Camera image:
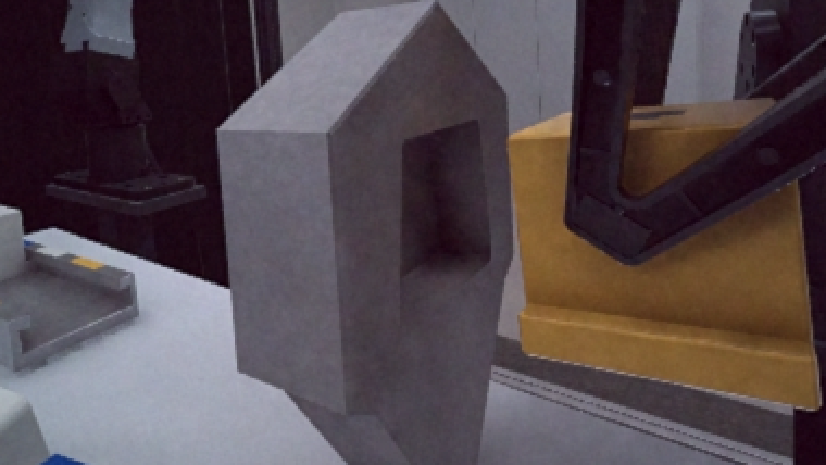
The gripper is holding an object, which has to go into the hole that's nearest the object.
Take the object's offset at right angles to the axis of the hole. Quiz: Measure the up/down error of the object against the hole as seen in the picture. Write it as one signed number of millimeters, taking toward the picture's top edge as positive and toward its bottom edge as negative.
+2.3 mm
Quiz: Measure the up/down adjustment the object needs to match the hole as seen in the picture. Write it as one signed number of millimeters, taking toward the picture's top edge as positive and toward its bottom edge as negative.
-2.3 mm
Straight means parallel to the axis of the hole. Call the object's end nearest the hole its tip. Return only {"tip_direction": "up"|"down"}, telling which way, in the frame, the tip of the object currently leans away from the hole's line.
{"tip_direction": "down"}
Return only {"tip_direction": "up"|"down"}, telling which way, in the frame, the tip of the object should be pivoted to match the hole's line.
{"tip_direction": "up"}
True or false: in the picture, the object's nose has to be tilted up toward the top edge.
True
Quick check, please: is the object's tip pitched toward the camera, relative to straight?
No
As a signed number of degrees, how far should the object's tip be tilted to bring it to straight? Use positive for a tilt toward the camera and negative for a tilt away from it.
+2°
